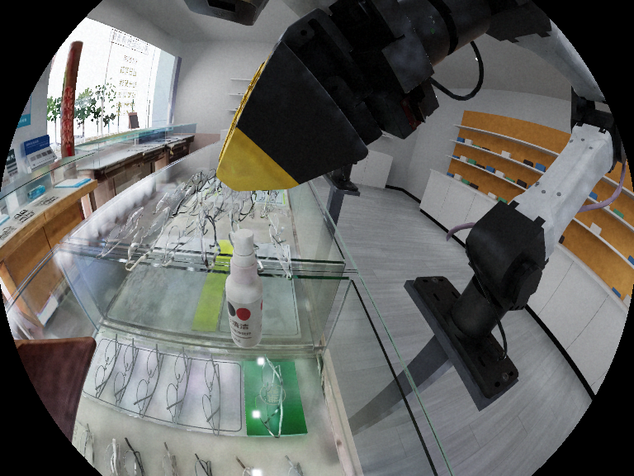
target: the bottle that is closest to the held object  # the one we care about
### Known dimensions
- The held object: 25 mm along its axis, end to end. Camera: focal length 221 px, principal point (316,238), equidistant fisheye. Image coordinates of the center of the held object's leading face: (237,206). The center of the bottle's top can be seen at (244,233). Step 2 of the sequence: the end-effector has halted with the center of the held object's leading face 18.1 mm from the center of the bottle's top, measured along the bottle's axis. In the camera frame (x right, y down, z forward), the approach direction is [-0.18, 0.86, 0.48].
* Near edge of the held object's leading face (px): (237,213)
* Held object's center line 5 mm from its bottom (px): (236,198)
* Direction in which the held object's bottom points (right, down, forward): [-0.13, 0.79, 0.60]
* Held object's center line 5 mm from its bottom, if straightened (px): (237,198)
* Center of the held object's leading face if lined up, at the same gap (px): (245,206)
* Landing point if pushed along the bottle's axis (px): (236,232)
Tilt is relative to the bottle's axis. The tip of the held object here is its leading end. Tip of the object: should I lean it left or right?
Left.
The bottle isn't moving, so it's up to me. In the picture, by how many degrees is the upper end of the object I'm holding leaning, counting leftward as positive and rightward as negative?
5°
